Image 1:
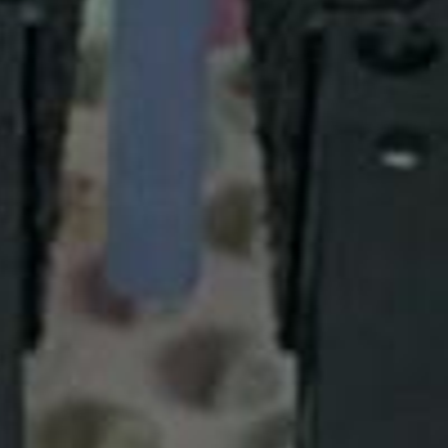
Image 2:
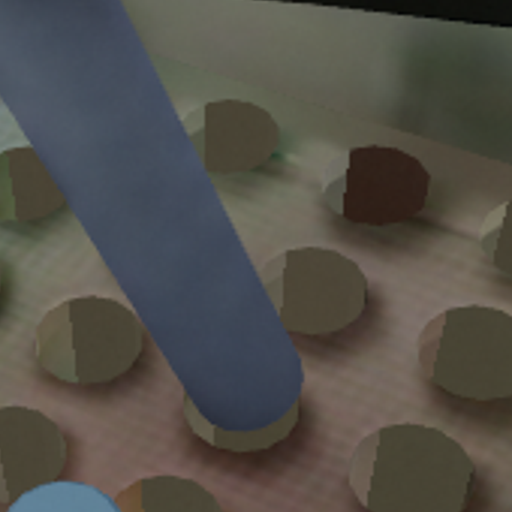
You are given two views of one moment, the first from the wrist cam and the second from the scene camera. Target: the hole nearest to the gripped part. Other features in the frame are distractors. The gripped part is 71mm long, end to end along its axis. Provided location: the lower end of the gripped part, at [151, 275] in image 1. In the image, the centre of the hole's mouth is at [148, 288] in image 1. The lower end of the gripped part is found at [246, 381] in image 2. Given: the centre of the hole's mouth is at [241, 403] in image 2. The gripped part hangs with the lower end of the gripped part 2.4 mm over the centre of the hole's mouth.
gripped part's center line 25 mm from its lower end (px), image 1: [160, 33]
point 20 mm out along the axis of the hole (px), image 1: [152, 140]
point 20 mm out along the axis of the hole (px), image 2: [248, 239]
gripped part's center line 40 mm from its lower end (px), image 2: [65, 59]
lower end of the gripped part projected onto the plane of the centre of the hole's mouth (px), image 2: [245, 398]
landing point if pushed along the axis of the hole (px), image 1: [151, 293]
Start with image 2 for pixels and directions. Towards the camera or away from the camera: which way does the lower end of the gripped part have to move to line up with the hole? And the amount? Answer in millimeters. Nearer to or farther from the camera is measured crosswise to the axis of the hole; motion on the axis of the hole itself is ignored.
0 mm
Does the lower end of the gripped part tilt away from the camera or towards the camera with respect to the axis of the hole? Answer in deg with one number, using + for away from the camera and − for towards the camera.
7
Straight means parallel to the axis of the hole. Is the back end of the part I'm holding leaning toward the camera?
Yes.
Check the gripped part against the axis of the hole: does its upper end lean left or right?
left
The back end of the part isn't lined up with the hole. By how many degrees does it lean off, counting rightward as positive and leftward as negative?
-15°
